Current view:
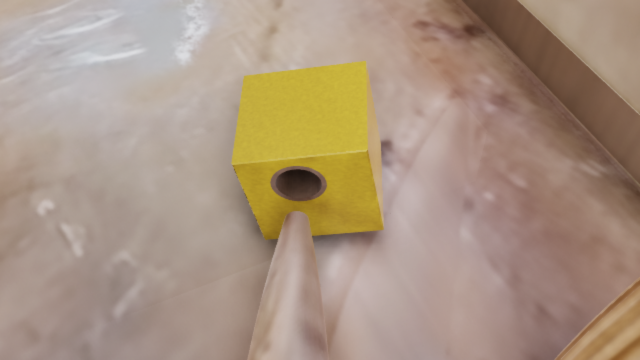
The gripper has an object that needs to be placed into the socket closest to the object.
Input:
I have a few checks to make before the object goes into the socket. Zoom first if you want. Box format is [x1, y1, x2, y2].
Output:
[180, 110, 430, 360]
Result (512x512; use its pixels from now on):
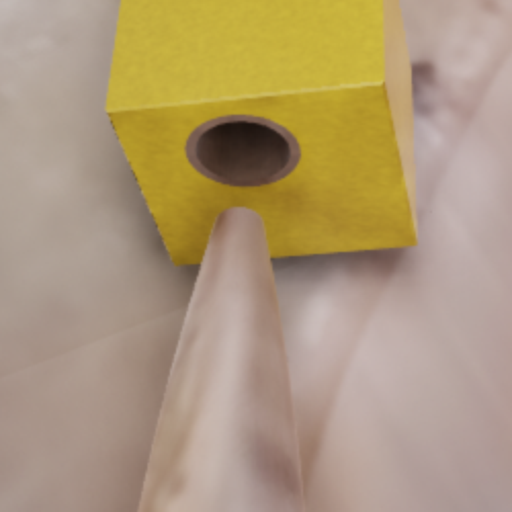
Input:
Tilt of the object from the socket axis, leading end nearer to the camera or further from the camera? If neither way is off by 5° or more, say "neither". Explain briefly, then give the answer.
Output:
Leading end at (239,216)
50 mm back along its center line: (224,462)
If it were straight, that would be at (223,488)
The difference has a component of 22.4 px nearer to the camera
At about 3.01 px/mm, that's 22.4 / 3.01 = 7.4 mm
Its tail end leans asin(7.4 / 50) = 9° that way, so its leading end points further from the camera
=> further
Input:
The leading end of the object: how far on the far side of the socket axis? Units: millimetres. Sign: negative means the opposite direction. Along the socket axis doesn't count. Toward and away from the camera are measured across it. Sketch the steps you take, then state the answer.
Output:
Leading end at (239,216), socket at (242,151)
Gap along the axis ≈ 6.4 mm
Pushed straight in, it lands at (241,186)
Its miss has a component of 34.8 px further from the camera
Scale that way ≈ 3.57 px/mm
Offset = 34.8 / 3.57 = 9.7 mm
=> +9.7
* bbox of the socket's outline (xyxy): [195, 121, 290, 180]
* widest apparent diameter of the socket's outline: 95 px
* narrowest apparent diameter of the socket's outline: 59 px
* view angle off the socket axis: 52°
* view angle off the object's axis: 46°
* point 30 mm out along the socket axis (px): (233,302)
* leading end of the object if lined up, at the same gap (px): (241,181)
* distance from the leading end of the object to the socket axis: 9.7 mm
